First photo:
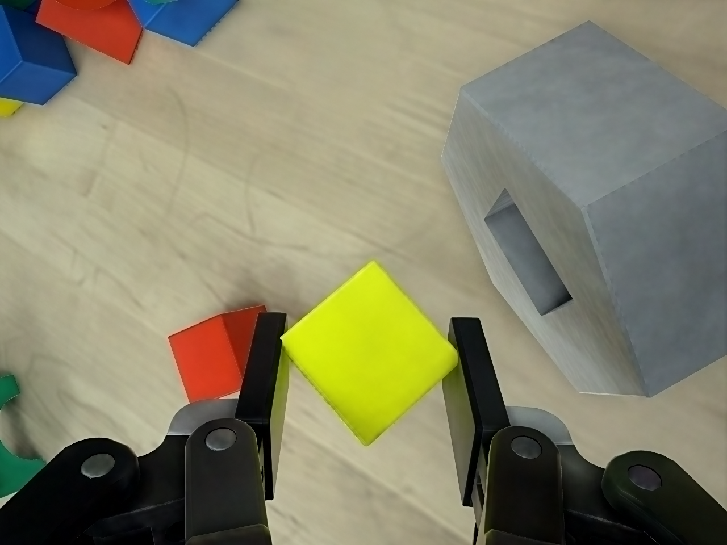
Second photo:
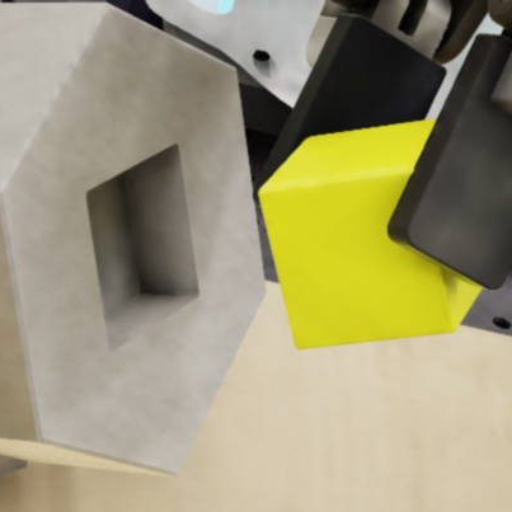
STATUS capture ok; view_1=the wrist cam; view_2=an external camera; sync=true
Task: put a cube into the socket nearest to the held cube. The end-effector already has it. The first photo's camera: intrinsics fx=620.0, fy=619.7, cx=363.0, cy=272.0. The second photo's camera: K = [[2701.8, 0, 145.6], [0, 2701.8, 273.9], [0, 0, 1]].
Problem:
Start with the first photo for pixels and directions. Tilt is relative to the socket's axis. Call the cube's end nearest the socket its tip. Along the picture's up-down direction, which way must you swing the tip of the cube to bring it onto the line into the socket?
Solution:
Downward
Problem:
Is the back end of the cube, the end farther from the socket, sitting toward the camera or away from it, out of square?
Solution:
Toward the camera
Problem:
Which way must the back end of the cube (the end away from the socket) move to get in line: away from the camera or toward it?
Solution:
Away from the camera
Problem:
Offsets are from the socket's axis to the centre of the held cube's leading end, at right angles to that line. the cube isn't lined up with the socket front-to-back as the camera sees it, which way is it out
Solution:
forward, toward the camera
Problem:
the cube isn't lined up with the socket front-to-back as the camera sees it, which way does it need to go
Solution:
back, away from the camera
